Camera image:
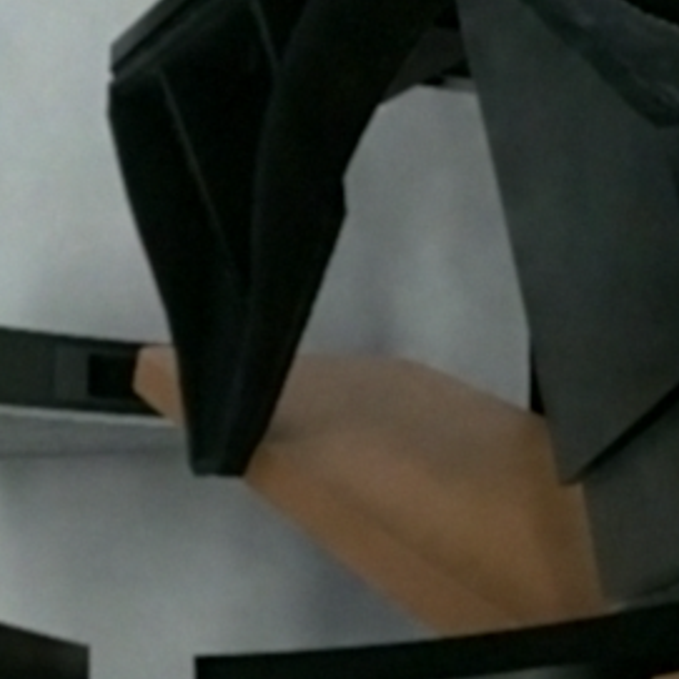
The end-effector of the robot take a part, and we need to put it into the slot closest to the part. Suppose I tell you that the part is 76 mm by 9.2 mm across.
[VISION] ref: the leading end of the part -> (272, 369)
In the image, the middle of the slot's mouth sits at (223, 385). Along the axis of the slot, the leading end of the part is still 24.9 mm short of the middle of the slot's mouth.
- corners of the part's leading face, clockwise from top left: (148, 344), (391, 355), (385, 388), (142, 380)
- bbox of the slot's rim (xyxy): [87, 353, 342, 409]
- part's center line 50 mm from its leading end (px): (379, 433)
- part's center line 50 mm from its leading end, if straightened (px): (411, 340)
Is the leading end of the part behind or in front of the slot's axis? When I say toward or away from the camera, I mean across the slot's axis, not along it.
in front
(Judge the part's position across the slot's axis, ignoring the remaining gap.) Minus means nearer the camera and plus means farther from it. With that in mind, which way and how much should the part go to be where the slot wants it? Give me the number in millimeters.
+1.9 mm
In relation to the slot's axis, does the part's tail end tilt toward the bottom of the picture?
yes
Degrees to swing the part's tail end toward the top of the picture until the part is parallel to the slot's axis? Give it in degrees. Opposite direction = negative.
+21
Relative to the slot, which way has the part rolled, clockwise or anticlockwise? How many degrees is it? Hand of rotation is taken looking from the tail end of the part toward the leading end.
anticlockwise, 1°
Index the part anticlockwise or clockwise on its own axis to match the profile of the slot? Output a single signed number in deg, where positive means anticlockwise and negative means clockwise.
-1
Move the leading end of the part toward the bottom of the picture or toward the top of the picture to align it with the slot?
down
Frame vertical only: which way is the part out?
Toward the top
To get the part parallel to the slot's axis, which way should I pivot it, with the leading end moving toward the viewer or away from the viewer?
toward
